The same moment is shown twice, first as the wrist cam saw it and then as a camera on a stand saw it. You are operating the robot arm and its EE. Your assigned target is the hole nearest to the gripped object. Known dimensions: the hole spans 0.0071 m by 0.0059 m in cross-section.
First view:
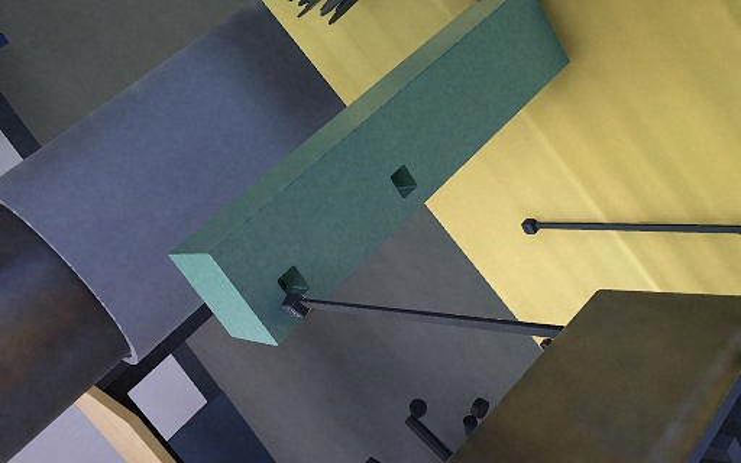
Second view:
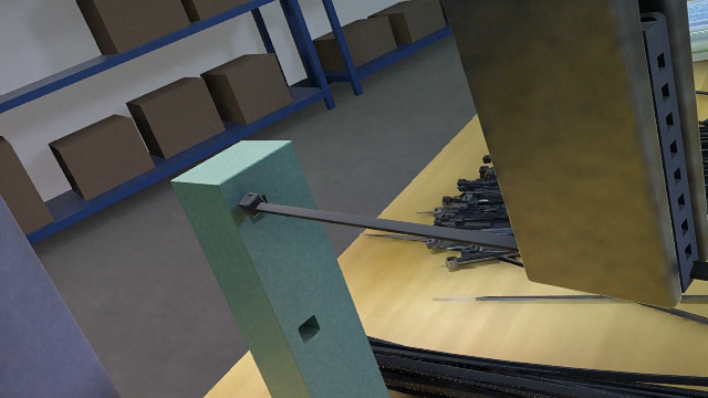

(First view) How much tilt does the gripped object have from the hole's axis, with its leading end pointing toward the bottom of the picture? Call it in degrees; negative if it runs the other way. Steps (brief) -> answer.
Leading end at [291, 304]
50 mm back along its center line: [424, 320]
If it were straight, that would be at [421, 317]
The difference has a component of 2.5 px toward the bottom of the picture
At about 5.58 px/mm, that's 2.5 / 5.58 = 0.4 mm
Its rear end leans asin(0.4 / 50) = 0° that way
Answer: 0

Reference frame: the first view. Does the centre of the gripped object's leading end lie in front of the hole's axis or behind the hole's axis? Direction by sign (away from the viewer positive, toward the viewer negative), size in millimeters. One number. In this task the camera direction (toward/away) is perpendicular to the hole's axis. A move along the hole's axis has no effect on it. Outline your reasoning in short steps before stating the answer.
The first view: leading end at [291, 304], hole at [293, 284]
The second view: leading end at [246, 203], hole at [258, 209]
Let g be the gap along the axis, d the offset away from the first view's camera, and s the offset downward in the first view
s ≈ 4.7 mm
In the first view it looks -0.2 mm out along the axis: 0.47 g + 0.88 d - 0.02 s = -0.2
In the second view it looks -3.4 mm out along the axis: 0.58 g - 0.13 d - 0.81 s = -3.4
Solving: g = 0.6 mm, d = -0.4 mm
Answer: -0.4

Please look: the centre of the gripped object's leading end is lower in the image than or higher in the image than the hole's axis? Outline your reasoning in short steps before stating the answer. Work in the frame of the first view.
Leading end at [291, 304], hole at [293, 284]
Gap along the axis ≈ 0.5 mm
Pushed straight in, it lands at [290, 304]
Its miss has a component of 20.0 px toward the bottom of the picture
Scale that way ≈ 4.3 px/mm
Offset = 20.0 / 4.3 = 4.7 mm
Answer: lower

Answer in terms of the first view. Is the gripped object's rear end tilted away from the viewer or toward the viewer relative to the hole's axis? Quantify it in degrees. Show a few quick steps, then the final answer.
If it were straight, the gripped object would be seen about 28° from end-on
It's seen about 29° from end-on
Its rear end leans 29 - 28 = 1° away from the viewer, so its leading end points toward the viewer
Answer: away, 1°

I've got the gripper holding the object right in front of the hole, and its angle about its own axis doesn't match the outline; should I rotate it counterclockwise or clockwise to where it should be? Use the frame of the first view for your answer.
Rotate it 16° clockwise.

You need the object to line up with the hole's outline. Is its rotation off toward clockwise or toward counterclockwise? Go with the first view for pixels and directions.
It's off toward counterclockwise.

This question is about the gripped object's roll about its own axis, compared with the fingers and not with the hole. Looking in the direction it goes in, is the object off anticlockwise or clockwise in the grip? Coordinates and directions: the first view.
anticlockwise

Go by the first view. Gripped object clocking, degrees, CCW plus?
+16°
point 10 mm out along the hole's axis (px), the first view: [314, 285]
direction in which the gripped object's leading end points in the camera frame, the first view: [-0.56, 0.02, 0.83]
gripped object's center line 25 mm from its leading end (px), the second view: [303, 211]
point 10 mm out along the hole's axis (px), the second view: [280, 212]
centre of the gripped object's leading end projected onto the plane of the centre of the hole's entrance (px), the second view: [245, 203]
